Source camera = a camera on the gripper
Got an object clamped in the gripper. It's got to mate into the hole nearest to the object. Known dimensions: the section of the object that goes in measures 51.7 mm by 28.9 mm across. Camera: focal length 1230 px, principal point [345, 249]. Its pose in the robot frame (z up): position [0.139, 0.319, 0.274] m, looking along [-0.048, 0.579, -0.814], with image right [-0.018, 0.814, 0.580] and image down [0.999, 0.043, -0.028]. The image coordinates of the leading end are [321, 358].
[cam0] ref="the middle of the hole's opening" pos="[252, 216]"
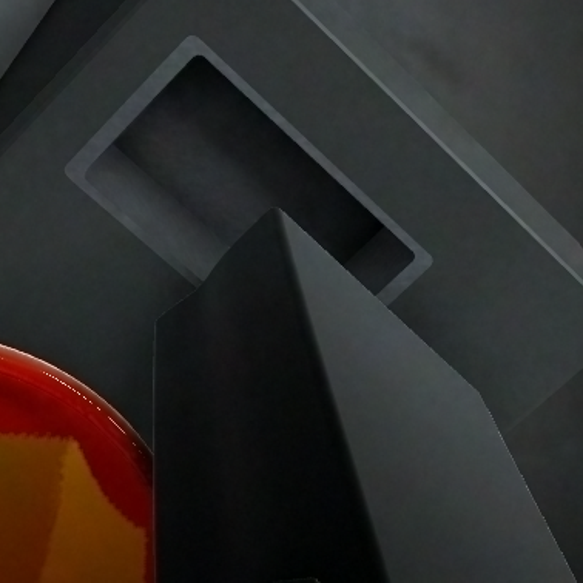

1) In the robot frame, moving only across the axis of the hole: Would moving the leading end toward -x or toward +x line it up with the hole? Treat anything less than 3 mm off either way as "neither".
-x

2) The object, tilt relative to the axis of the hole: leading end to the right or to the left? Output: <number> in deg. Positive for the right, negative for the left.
-5

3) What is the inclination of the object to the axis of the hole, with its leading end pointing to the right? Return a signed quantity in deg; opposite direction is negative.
-5

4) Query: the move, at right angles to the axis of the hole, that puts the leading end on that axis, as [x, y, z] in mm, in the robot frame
[-18.3, -14.9, 0.7]

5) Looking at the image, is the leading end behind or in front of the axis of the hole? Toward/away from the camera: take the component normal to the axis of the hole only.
Behind

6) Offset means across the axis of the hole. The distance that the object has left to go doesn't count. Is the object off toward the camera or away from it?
away

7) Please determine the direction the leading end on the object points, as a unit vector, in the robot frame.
[-0.39, 0.41, -0.82]

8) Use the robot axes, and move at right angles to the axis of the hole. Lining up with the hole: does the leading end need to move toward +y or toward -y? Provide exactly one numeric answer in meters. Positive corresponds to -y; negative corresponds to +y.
0.0149

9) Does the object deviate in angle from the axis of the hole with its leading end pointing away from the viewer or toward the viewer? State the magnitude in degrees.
1° away

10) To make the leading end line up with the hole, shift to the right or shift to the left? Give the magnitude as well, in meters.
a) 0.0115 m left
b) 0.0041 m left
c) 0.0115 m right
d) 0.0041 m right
a

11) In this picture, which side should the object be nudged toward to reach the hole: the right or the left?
It should be nudged toward the left.

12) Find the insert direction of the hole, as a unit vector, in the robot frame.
[-0.42, 0.48, -0.77]

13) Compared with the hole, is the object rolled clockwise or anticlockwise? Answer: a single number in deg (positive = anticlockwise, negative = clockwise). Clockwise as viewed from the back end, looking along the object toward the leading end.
-1
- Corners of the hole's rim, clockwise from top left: [198, 51], [418, 256], [300, 365], [79, 175]
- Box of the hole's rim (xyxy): [79, 51, 418, 365]
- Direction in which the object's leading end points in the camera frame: [-0.14, -0.35, 0.93]
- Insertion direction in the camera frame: [-0.05, -0.37, 0.93]
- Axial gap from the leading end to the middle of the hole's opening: 0.0139 m
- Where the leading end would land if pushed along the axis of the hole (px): [318, 323]
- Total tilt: 5°
